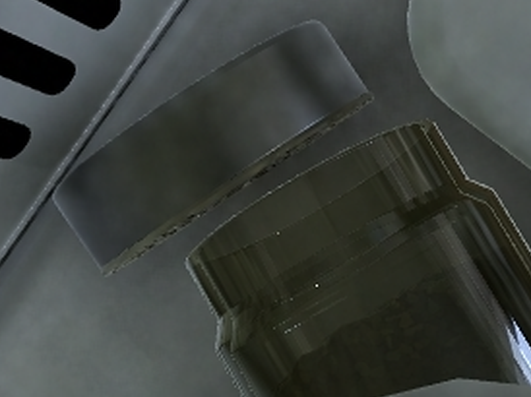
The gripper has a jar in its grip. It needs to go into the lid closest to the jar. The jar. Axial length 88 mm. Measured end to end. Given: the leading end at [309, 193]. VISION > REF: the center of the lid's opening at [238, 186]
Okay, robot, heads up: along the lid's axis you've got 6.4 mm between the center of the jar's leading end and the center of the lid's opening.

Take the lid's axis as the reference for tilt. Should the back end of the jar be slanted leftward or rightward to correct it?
It should be slanted rightward.
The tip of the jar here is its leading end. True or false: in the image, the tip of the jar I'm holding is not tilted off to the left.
True
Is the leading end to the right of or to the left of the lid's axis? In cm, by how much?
right, 0.78 cm
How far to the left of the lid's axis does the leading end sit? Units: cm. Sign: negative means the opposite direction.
-0.78
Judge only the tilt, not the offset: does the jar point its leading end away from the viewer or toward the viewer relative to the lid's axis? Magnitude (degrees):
away, 9°
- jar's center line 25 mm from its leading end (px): [399, 346]
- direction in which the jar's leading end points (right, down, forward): [-0.50, -0.86, 0.11]
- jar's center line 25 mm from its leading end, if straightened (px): [407, 337]
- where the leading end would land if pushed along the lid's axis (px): [284, 155]
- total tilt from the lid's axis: 10°
